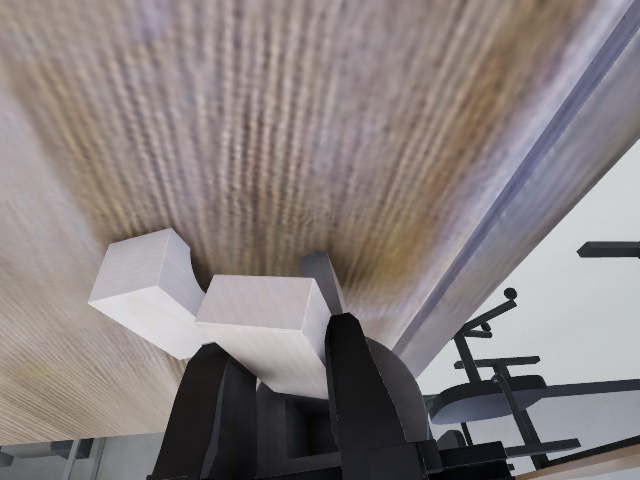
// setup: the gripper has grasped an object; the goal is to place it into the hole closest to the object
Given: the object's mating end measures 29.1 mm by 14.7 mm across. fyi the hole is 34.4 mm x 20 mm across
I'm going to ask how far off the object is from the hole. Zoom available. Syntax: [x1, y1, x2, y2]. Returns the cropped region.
[170, 200, 450, 480]
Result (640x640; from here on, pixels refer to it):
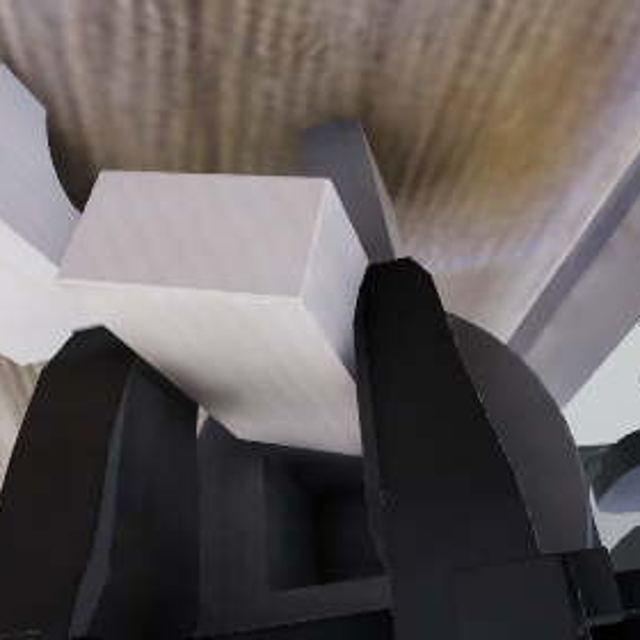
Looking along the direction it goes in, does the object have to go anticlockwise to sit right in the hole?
Yes
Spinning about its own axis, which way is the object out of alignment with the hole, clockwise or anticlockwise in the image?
It's out clockwise.
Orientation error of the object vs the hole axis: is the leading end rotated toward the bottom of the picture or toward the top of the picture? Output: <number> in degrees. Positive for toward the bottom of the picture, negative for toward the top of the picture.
0.3
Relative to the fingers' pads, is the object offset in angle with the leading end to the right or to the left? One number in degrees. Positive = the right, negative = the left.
-0.3
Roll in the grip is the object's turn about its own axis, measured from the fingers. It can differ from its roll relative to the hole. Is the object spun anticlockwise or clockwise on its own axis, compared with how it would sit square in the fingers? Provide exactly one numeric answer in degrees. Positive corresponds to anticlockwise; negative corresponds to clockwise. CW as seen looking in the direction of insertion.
-16.7
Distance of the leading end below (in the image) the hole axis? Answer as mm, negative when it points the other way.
-14
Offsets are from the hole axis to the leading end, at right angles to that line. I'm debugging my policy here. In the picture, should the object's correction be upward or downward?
Downward
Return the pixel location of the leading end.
(329, 404)
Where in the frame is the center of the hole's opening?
(371, 500)
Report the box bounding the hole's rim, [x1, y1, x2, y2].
[262, 414, 496, 593]
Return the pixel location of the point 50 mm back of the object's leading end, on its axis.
(223, 270)
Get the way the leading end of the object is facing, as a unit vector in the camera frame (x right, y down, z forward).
[0.24, 0.61, 0.76]
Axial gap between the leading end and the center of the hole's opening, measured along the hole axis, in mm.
2 mm
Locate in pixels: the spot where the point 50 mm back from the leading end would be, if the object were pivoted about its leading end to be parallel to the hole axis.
(221, 272)
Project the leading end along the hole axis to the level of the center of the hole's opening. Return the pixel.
(332, 408)
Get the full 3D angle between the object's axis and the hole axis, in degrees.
0.4 deg
